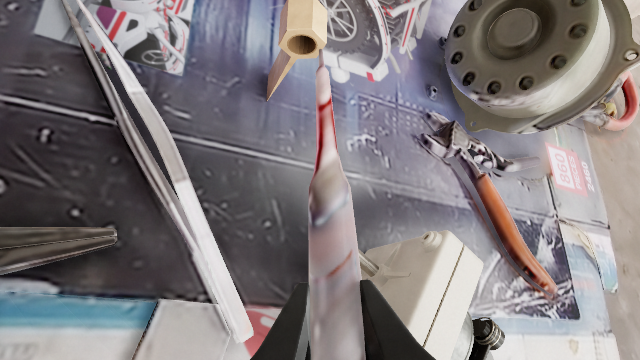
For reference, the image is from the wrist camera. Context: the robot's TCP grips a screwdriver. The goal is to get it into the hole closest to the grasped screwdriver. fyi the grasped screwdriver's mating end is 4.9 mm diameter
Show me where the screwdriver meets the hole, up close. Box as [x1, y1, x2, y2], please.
[280, 20, 390, 130]
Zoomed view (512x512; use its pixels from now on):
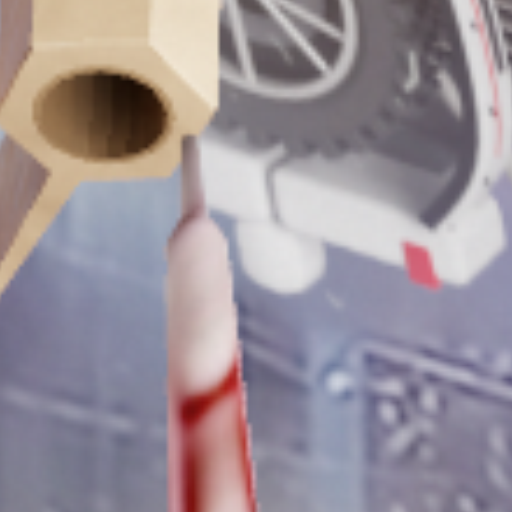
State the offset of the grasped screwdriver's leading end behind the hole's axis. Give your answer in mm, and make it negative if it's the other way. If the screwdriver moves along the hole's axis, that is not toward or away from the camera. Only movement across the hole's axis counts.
0
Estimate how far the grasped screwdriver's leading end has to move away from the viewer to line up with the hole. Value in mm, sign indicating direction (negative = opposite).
0
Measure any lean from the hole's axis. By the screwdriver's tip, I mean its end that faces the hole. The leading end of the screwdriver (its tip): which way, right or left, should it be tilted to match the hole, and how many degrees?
Right, 4°
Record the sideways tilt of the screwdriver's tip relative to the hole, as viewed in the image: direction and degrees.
Left, 4°
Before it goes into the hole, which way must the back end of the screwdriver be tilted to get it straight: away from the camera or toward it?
The back end must be tilted 5° away from the camera.
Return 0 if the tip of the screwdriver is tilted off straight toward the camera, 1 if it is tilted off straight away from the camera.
1
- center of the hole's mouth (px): (103,116)
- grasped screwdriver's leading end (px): (189,138)
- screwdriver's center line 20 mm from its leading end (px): (201,334)
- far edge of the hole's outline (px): (103,158)
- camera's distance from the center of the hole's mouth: 15.8 cm
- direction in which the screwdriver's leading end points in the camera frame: [-0.05, -0.90, 0.43]
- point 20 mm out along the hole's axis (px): (94,322)
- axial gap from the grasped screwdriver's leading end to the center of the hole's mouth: 2 mm
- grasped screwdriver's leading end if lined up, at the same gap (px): (102,137)
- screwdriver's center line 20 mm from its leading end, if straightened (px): (184,346)
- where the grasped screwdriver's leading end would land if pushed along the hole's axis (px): (189,117)
